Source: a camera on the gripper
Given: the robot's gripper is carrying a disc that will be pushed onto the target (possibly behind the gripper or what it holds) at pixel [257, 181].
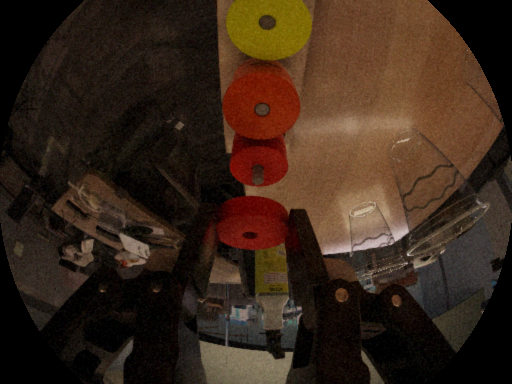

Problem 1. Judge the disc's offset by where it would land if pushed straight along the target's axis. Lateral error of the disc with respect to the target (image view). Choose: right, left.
Left

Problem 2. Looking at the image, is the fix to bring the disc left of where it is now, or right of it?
The fix is to bring it right.

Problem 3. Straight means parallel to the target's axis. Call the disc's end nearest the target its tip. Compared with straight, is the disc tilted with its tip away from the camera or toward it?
It's tilted with its tip away from the camera.

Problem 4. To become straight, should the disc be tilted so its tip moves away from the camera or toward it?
It should be tilted so its tip moves toward the camera.

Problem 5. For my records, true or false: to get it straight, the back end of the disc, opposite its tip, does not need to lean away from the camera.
False
